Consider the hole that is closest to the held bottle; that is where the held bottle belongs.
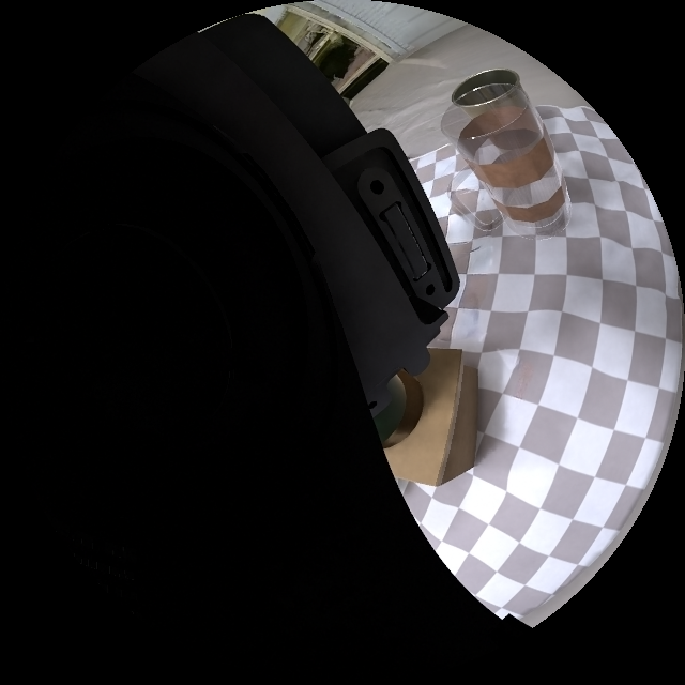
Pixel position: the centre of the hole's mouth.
x=377, y=403

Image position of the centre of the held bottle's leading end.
x=361, y=407

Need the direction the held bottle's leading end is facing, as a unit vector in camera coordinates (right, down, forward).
[0.55, 0.60, 0.57]

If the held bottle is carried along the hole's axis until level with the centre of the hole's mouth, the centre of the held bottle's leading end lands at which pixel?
x=365, y=410

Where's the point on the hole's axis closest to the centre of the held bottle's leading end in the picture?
x=373, y=400

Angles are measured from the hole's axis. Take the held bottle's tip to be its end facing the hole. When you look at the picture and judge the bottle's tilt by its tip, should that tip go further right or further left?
The tip should go further left.

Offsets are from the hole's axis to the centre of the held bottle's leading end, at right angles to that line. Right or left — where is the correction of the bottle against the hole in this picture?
Right

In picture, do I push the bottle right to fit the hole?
Yes

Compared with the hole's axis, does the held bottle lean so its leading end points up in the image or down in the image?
down

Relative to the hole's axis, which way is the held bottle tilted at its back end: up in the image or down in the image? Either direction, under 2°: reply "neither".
up

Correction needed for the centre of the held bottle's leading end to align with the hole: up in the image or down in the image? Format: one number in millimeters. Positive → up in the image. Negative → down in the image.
3.7

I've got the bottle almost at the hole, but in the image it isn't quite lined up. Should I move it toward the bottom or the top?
top
